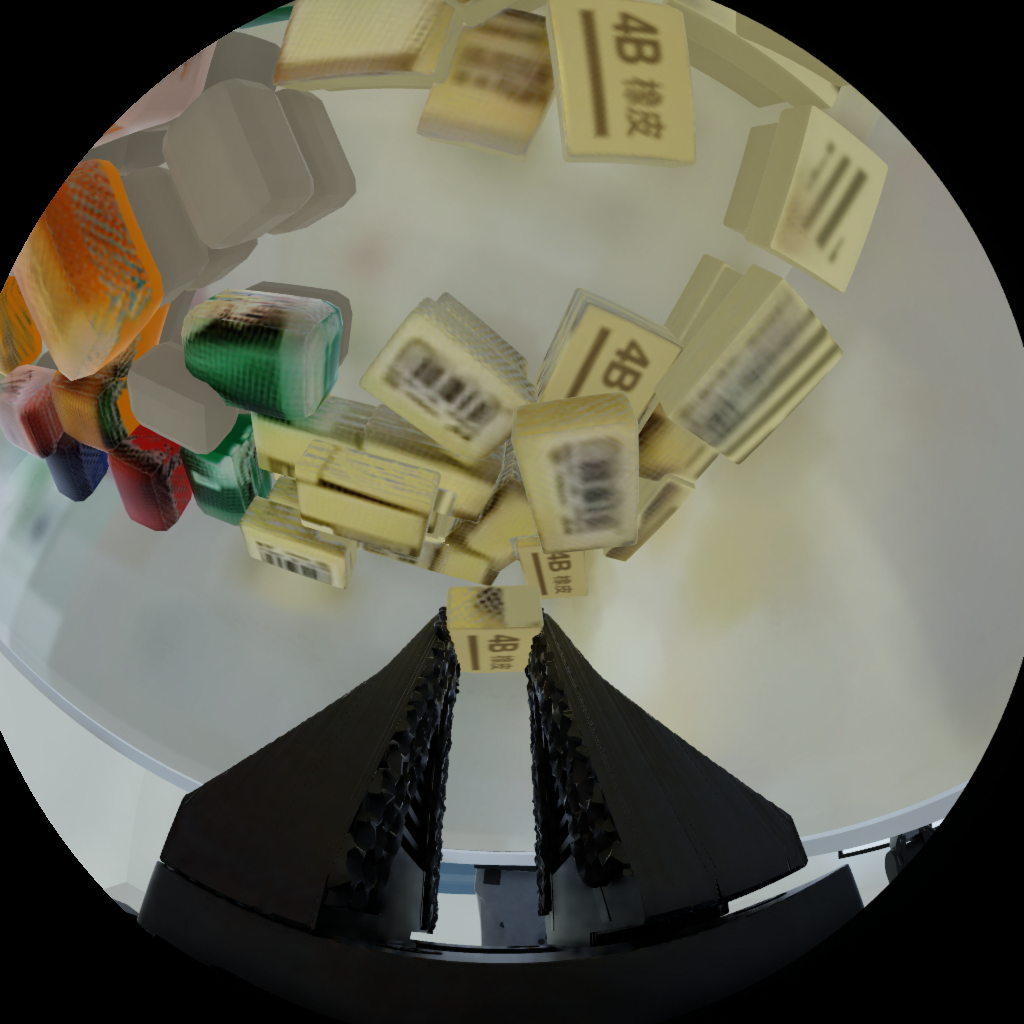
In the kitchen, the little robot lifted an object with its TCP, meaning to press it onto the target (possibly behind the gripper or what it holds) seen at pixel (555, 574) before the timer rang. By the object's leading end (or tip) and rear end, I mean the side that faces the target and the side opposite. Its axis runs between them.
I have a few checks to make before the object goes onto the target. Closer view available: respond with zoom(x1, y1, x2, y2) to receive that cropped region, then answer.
zoom(310, 410, 650, 750)
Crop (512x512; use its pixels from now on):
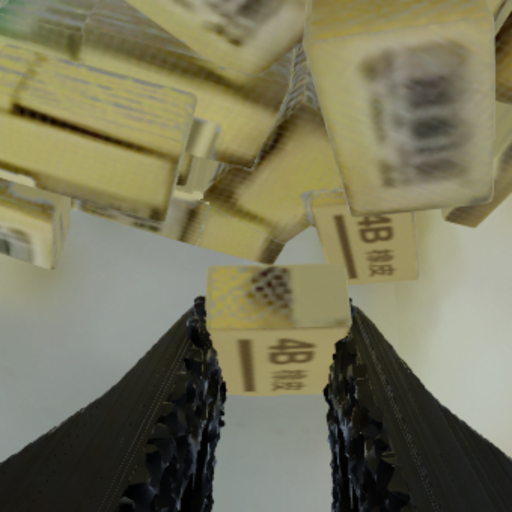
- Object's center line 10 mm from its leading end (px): (277, 362)

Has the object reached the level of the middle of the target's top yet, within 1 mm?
No

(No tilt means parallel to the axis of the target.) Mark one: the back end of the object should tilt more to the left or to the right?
left

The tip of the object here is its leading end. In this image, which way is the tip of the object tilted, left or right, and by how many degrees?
Left, 6 degrees
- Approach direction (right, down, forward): [0.05, -0.72, 0.69]

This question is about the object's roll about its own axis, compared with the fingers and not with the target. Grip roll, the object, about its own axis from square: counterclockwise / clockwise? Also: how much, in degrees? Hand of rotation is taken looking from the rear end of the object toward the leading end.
0°

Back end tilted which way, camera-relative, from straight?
Away from the camera.

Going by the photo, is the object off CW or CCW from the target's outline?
It's off 14° CW.
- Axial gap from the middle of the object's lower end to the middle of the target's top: 13.9 mm
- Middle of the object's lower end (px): (275, 308)
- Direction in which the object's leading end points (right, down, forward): [-0.06, -0.75, 0.66]
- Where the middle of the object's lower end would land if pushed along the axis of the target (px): (281, 243)

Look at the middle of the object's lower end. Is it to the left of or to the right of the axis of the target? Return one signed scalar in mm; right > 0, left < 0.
-16.5

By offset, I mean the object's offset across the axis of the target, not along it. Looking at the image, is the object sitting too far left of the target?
Yes
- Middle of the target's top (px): (369, 247)
